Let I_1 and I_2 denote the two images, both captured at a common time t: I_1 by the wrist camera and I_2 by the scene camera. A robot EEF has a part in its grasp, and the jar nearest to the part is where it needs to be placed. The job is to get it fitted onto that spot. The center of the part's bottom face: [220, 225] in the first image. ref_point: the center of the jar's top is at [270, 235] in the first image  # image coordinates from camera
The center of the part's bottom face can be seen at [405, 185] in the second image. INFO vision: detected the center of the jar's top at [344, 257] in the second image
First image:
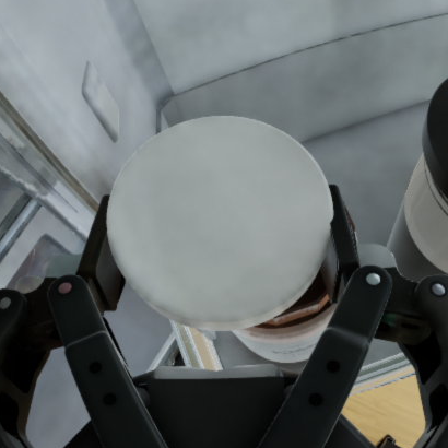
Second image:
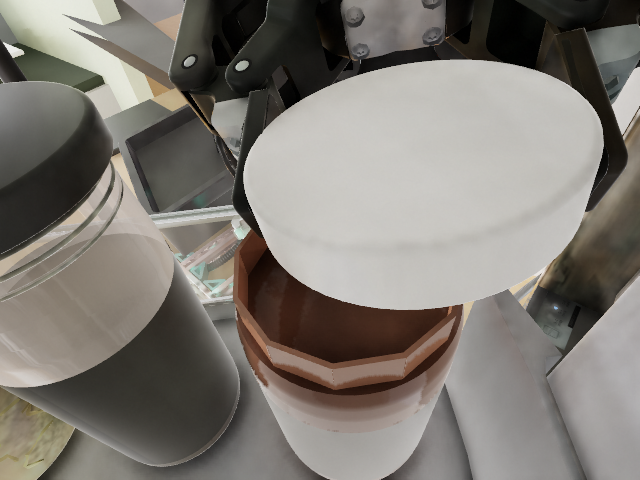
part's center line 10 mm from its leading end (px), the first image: [219, 213]
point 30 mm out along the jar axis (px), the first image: [261, 199]
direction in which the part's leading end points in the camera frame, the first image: [0.05, 0.50, 0.86]
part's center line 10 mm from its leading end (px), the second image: [402, 150]
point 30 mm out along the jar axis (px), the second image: [341, 173]
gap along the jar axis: 22.8 mm
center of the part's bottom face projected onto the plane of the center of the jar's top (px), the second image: [398, 246]
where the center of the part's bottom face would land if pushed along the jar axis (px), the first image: [233, 250]
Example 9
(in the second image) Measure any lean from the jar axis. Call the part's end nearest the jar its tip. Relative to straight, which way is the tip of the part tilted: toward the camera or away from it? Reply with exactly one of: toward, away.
toward
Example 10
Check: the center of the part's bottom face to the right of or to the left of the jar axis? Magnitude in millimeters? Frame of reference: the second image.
15.3 mm right
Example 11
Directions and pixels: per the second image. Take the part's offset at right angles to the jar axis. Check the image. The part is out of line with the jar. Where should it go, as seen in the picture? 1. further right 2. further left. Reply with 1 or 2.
2
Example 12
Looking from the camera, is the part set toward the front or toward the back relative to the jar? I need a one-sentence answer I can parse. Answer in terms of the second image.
It is set toward the back.
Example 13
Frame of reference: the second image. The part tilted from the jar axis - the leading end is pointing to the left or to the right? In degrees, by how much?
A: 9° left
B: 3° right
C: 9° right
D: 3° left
C
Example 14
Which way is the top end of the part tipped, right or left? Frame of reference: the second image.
It's tipped left.
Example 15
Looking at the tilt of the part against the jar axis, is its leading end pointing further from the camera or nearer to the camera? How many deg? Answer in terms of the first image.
5° further
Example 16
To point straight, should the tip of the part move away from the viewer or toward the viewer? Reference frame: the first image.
toward
